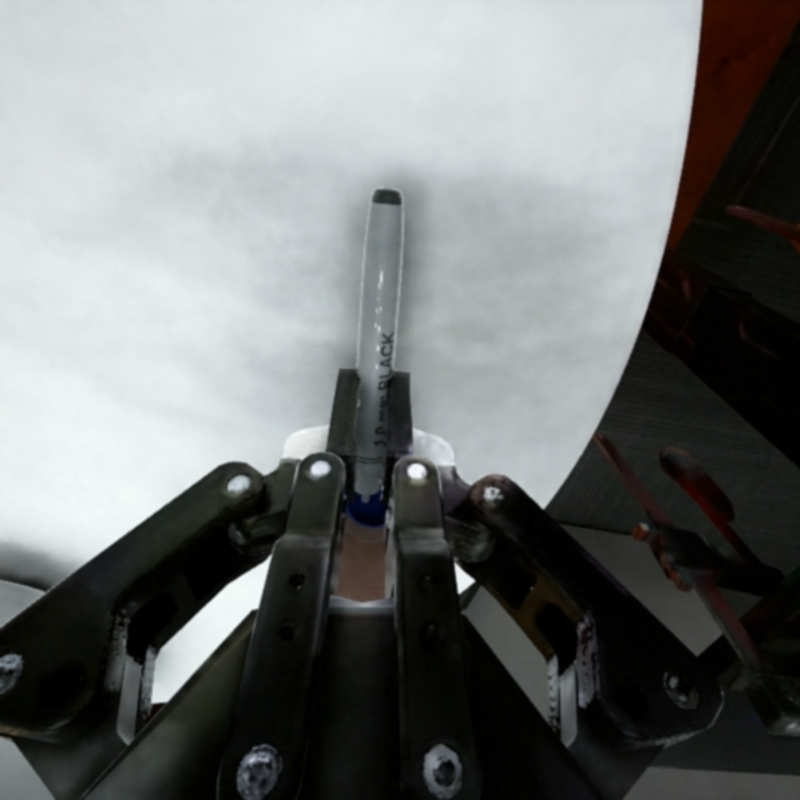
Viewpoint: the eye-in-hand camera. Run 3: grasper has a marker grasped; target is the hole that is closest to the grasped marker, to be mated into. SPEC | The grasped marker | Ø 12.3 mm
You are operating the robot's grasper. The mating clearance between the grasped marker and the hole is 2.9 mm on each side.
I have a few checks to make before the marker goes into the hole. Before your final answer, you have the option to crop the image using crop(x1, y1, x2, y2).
crop(270, 400, 460, 590)
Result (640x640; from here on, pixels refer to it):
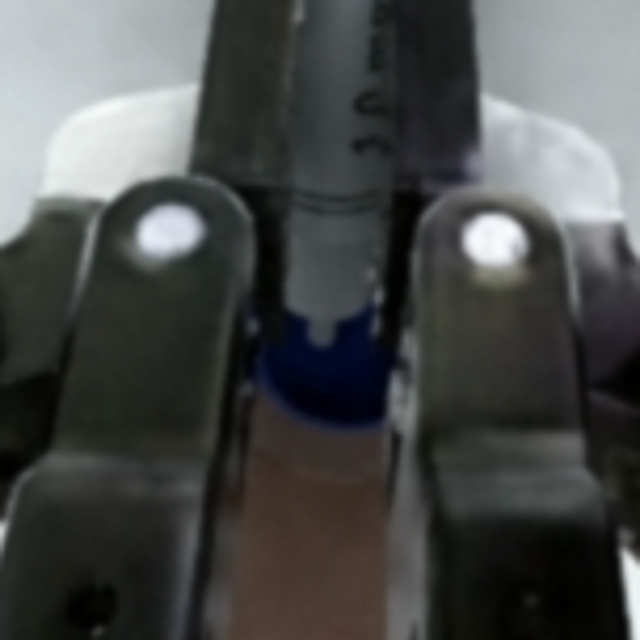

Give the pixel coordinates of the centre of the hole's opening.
[348, 357]

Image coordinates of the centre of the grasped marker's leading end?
[321, 345]

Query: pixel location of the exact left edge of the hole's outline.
[264, 349]

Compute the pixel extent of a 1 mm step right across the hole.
9.3

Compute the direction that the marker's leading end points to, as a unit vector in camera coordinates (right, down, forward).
[-0.09, 0.91, 0.40]

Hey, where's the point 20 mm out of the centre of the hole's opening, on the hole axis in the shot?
[363, 220]

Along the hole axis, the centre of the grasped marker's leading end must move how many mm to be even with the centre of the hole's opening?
1.9 mm

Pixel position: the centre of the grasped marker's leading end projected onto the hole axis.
[349, 345]

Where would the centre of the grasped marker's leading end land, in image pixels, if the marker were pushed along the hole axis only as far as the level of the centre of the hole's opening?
[320, 356]

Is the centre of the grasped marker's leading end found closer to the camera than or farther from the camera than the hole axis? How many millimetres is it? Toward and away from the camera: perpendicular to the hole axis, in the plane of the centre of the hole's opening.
Closer, 0.3 mm

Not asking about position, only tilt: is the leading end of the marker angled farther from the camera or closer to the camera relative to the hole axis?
Closer

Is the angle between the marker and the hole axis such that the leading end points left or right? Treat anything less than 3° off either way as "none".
none

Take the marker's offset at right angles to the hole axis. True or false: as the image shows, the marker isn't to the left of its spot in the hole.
False

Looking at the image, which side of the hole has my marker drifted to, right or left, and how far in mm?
Left, 3.0 mm

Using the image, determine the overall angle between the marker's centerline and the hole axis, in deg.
11°

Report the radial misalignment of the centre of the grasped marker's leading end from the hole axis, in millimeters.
3.0 mm
